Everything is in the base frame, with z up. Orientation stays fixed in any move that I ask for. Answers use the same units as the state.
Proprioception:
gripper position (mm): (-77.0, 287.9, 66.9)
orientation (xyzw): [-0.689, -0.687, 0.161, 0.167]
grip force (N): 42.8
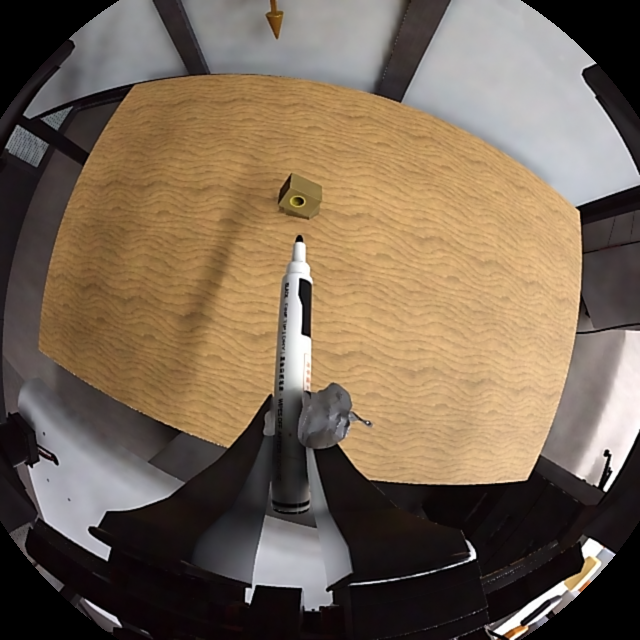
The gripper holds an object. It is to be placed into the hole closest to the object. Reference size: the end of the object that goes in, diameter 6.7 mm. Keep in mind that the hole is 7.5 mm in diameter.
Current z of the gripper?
66.9
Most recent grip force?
42.8 N
